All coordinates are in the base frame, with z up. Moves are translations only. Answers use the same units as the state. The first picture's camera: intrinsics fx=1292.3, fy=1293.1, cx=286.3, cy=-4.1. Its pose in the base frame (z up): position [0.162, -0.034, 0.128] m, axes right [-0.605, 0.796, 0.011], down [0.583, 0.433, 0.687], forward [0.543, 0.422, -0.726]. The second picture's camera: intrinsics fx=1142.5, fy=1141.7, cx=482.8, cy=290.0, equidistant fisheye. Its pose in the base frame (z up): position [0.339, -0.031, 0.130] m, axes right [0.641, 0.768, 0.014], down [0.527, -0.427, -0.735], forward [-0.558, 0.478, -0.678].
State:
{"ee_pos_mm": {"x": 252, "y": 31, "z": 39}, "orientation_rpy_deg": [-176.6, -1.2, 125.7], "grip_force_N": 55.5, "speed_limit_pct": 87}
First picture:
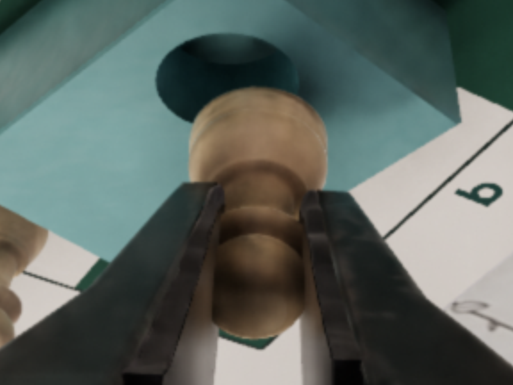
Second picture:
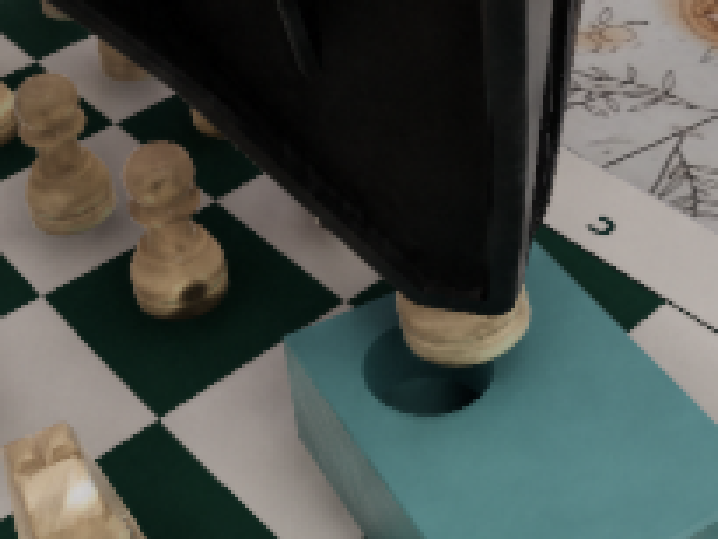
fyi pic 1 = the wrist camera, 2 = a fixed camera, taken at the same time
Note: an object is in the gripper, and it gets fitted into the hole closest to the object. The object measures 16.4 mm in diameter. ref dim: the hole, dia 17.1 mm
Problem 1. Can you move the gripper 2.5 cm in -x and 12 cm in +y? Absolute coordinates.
{"x": 227, "y": 151, "z": 39}
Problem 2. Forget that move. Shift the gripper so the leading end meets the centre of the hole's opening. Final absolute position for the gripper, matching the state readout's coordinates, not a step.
{"x": 251, "y": 25, "z": 34}
